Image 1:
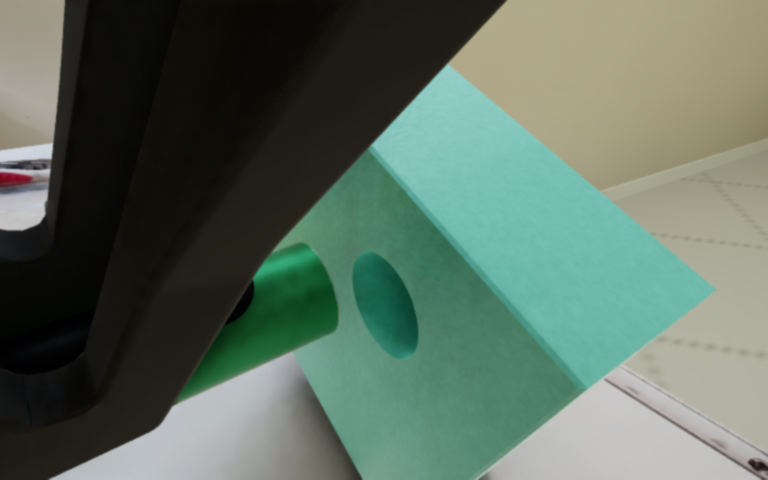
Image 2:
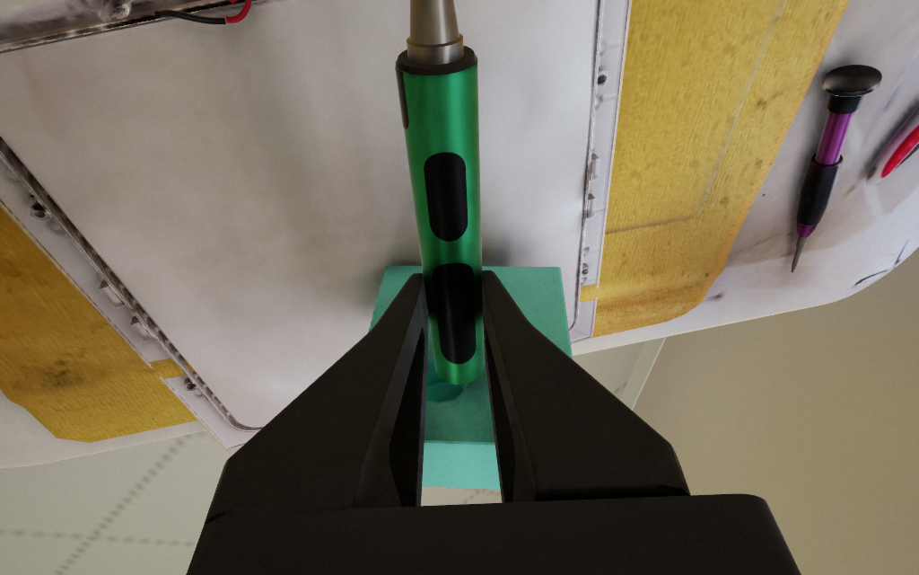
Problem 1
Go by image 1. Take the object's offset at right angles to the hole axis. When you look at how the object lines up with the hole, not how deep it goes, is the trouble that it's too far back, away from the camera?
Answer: Yes
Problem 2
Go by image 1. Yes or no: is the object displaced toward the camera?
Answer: No
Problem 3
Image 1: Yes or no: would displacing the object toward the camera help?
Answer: Yes
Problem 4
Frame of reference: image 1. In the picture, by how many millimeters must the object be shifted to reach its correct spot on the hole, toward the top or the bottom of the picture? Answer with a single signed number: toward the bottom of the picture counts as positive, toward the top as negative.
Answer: +7.2 mm
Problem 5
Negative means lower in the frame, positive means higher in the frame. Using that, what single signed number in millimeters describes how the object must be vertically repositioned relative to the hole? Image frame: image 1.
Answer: -7.2 mm
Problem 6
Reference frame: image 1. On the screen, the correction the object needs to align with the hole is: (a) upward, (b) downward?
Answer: (b) downward
